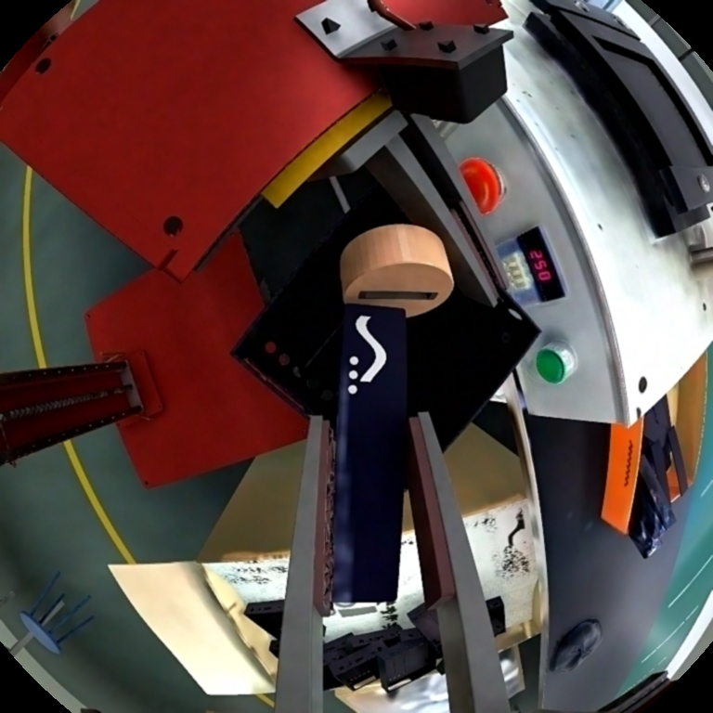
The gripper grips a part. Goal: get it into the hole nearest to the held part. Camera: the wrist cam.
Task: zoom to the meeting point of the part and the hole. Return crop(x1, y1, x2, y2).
crop(190, 250, 530, 590)
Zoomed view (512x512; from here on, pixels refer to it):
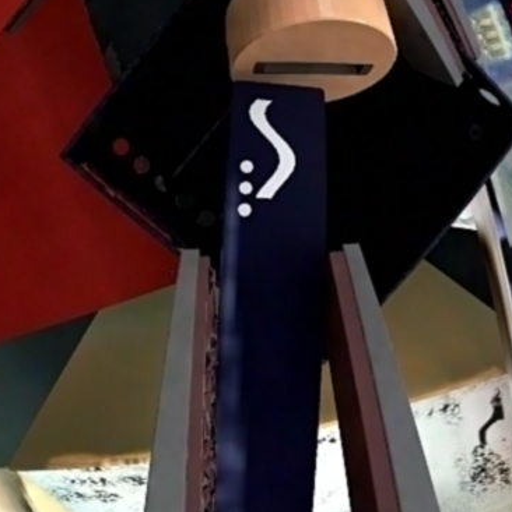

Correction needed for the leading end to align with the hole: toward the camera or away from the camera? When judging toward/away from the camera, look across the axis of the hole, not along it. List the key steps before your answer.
Leading end at (278, 84), hole at (314, 68)
Gap along the axis ≈ 5.0 mm
Pushed straight in, it lands at (276, 67)
Its miss has a component of 6.4 px toward the camera
Scale that way ≈ 1.94 px/mm
Offset = 6.4 / 1.94 = 3.3 mm
So: away

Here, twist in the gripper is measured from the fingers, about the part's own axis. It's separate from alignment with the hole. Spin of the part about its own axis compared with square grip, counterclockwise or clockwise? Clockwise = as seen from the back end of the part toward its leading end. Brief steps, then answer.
Across its leading end, its midline runs from (232, 80) to (324, 89)
Square in the fingers, that would run from (232, 82) to (325, 87)
So it's rolled about 5° clockwise
So: clockwise

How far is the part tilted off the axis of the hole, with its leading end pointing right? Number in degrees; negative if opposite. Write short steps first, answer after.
Leading end at (278, 84)
50 mm back along its center line: (272, 292)
If it were straight, that would be at (302, 291)
The difference has a component of 30.0 px left
At about 4.61 px/mm, that's 30.0 / 4.61 = 6.5 mm
Its back end leans asin(6.5 / 50) = 7° that way, so its leading end points right
So: 7

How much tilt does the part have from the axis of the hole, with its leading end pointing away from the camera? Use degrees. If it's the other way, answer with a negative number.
0
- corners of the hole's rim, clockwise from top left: (266, 62), (364, 64), (358, 74), (263, 72)
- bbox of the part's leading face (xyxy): [232, 78, 325, 90]
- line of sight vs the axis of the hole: 61°
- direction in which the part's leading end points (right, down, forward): [0.04, -0.95, 0.31]
